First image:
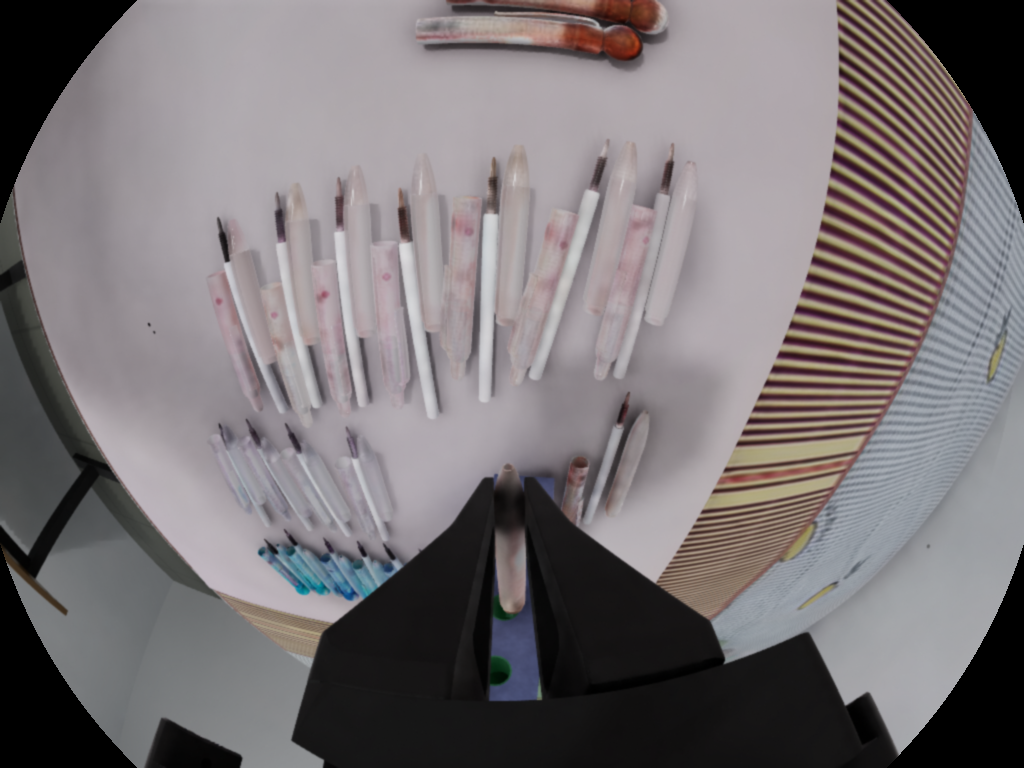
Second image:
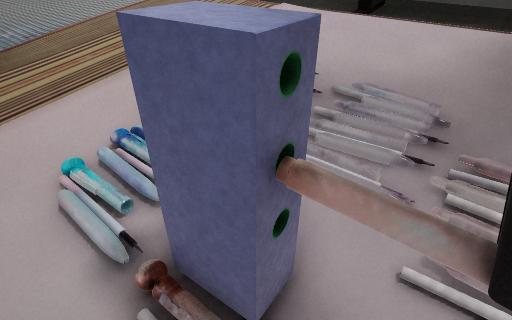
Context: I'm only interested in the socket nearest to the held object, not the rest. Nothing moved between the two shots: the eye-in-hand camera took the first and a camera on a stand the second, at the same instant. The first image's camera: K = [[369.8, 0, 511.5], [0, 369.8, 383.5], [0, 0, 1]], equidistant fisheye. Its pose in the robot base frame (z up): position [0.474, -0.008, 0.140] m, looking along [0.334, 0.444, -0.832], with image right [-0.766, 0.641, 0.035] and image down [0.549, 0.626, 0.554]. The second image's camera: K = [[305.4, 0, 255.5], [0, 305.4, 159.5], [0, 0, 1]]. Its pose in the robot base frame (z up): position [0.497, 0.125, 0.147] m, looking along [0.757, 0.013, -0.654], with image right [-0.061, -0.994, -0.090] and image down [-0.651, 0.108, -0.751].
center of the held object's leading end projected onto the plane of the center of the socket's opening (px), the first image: (512, 606)
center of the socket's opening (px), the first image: (504, 606)
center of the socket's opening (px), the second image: (285, 160)
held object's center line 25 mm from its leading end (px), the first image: (511, 578)
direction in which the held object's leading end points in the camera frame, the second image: [-0.81, -0.38, 0.44]
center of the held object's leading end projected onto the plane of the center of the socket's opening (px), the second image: (279, 166)
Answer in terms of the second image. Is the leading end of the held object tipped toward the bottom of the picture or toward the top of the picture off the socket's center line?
up
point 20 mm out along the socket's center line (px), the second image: (338, 180)
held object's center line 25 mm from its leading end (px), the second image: (351, 199)
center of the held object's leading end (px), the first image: (512, 605)
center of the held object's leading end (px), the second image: (282, 167)
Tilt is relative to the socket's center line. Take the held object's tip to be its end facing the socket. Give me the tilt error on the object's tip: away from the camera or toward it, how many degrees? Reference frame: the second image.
Toward the camera, 3°
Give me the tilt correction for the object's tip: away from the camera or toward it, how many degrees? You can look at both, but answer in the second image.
Away from the camera, 3°
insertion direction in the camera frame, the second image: [-0.81, -0.32, 0.48]
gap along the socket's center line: 1.2 mm
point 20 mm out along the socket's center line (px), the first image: (502, 589)
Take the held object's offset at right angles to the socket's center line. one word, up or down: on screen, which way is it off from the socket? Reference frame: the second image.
down
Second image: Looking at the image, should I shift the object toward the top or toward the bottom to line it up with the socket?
Shift it toward the top of the image.
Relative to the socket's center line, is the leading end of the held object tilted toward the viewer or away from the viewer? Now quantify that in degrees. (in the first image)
4° toward
